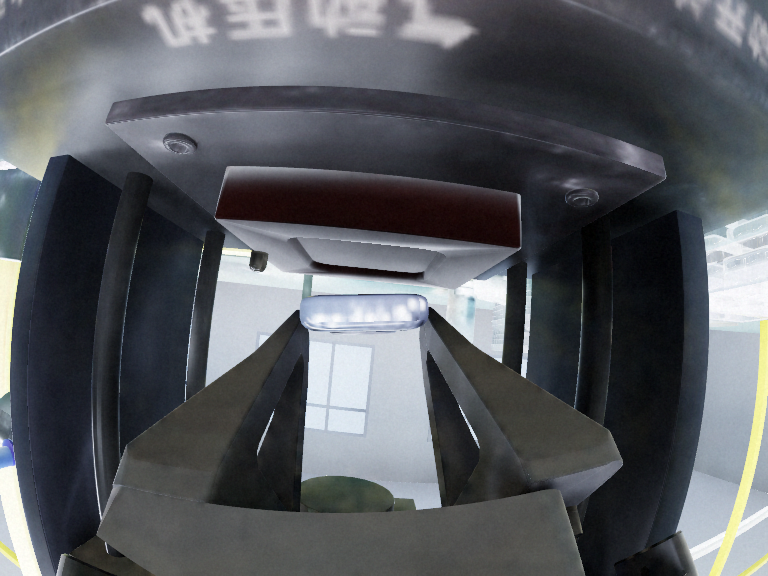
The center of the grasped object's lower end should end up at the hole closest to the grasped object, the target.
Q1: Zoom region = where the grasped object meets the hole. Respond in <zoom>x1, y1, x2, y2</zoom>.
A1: <zoom>200, 90, 540, 430</zoom>
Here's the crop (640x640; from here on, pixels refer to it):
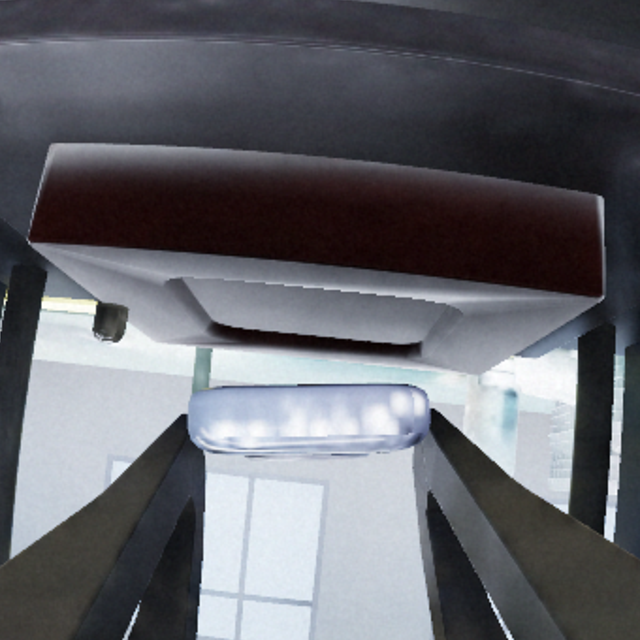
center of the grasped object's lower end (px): (306, 396)
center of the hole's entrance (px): (314, 325)
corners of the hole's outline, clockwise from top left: (151, 273), (474, 305), (423, 361), (209, 340)
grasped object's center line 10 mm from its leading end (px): (307, 451)
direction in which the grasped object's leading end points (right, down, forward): [-0.03, -0.99, 0.12]
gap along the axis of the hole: 12.8 mm
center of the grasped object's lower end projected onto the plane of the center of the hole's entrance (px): (313, 326)
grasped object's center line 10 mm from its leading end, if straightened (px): (300, 451)
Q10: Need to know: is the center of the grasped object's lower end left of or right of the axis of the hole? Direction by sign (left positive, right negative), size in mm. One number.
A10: 0.0
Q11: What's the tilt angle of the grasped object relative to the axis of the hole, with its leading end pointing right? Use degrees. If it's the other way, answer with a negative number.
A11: -7
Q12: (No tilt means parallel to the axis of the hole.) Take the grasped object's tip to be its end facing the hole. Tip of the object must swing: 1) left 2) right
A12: 2
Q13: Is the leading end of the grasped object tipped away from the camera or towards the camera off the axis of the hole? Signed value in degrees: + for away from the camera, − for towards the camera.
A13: -1
